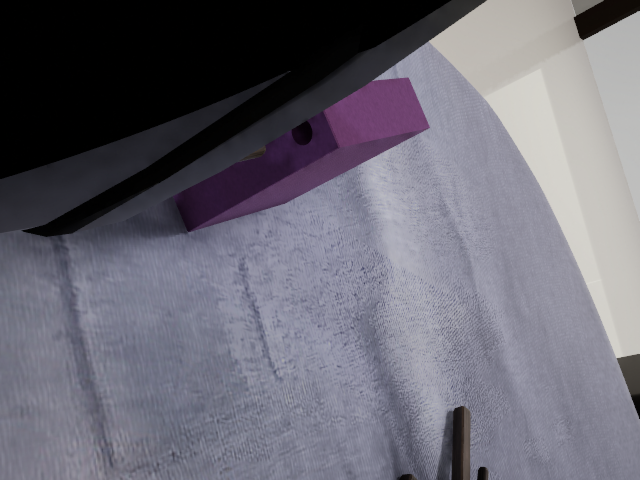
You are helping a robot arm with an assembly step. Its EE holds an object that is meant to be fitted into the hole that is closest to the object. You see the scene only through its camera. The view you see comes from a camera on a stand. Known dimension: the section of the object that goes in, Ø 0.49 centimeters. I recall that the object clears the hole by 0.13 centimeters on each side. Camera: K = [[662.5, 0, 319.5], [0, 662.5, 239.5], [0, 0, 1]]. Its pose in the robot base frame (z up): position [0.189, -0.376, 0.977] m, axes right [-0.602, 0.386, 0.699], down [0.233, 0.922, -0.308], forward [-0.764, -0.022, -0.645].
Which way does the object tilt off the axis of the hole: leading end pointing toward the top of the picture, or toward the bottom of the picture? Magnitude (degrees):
Up, 1.0°
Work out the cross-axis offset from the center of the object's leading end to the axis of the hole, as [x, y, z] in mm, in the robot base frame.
[0.0, -0.6, 6.4]
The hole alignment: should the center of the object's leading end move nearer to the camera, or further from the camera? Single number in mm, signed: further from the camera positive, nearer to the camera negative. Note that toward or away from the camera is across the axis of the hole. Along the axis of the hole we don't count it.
-6.0
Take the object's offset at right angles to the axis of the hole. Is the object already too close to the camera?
No
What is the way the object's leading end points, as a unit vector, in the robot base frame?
[-0.99, 0.01, 0.11]
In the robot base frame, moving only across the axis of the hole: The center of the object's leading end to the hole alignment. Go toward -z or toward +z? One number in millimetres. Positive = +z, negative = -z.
+6.4
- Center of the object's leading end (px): (261, 148)
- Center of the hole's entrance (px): (301, 132)
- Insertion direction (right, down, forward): [0.60, -0.23, 0.76]
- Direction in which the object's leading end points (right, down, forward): [0.68, -0.25, 0.69]
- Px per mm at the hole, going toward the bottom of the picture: 3.6
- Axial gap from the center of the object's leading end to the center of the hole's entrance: 11.1 mm
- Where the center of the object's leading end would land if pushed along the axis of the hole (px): (287, 143)
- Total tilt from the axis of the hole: 6.3°
